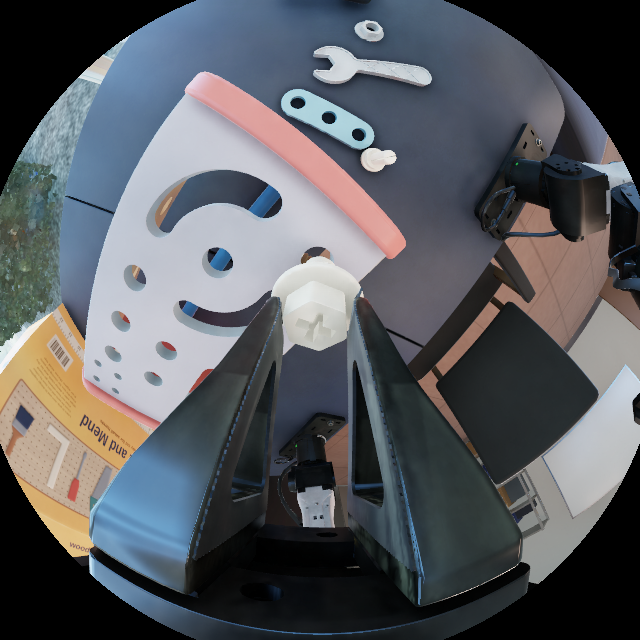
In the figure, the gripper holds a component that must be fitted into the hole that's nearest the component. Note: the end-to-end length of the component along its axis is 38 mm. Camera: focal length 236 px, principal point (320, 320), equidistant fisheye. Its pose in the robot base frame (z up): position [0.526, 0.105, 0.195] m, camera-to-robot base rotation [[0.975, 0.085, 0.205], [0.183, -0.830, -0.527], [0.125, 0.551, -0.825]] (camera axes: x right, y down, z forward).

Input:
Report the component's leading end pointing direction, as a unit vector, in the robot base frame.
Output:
[0.13, 0.18, -0.98]
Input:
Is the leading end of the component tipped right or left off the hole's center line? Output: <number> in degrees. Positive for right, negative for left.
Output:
11
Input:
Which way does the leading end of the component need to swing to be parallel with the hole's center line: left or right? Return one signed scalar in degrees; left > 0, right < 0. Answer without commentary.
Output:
11
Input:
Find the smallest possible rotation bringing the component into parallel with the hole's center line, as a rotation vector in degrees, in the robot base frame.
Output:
[-10, 8, 0]
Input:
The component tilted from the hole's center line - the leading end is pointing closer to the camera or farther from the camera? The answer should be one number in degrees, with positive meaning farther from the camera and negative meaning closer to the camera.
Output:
-6
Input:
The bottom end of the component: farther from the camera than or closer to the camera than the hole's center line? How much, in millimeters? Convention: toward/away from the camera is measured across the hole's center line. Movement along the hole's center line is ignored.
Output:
Farther, 0.4 mm
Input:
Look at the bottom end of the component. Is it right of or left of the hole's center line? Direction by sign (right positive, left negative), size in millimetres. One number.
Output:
0.0
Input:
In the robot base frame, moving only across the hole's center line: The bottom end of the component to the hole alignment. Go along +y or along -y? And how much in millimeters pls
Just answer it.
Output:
+y, 0.4 mm
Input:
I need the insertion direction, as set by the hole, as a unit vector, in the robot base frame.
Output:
[0.00, 0.00, -1.00]
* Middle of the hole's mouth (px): (317, 262)
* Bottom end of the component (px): (319, 268)
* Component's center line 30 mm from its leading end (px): (315, 312)
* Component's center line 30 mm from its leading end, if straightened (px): (330, 300)
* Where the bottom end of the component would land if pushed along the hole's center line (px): (317, 263)
